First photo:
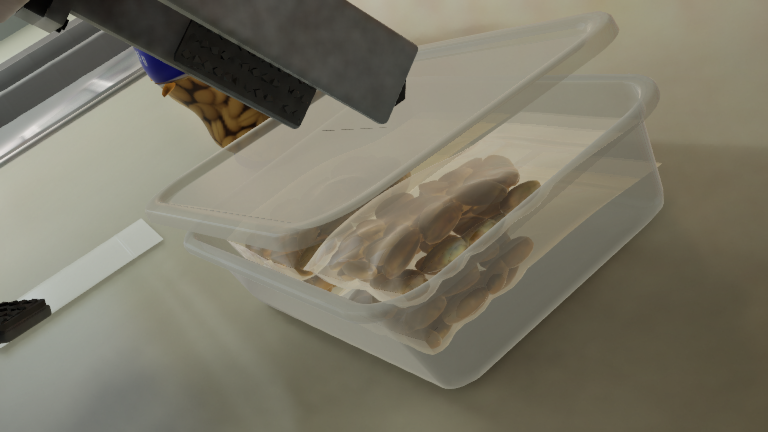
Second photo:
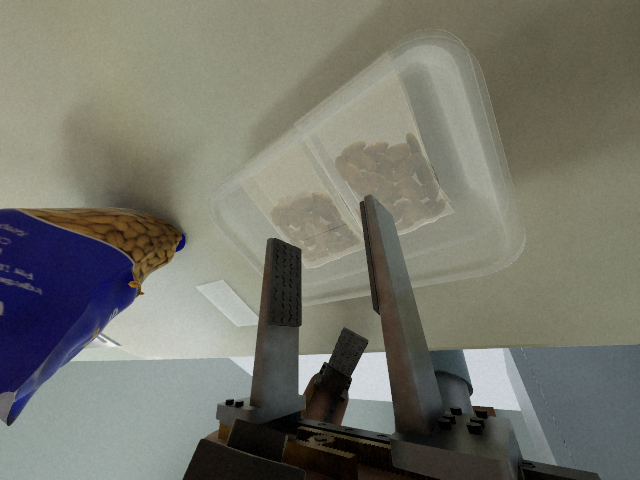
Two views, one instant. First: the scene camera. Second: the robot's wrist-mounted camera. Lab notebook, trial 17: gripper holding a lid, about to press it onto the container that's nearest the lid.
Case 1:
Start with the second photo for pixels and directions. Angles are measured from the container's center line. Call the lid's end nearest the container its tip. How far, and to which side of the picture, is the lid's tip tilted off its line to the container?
5° to the right
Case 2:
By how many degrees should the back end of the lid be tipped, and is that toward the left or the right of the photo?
5°, toward the right.
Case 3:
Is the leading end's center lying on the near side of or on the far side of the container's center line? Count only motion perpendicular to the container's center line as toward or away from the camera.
Far side
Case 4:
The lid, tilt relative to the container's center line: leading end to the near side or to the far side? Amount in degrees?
1 degree to the near side
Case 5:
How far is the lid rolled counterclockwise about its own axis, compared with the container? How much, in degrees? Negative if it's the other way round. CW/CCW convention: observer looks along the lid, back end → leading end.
0
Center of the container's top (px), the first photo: [386, 168]
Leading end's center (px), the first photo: [351, 133]
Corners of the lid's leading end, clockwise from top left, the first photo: [135, 218], [371, 64], [653, 14], [315, 260]
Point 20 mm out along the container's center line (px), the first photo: [357, 117]
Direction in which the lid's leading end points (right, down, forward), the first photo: [0.47, 0.83, 0.29]
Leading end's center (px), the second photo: [336, 226]
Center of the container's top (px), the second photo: [342, 207]
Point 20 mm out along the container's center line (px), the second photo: [337, 224]
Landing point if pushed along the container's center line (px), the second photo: [340, 213]
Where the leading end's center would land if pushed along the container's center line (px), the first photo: [374, 172]
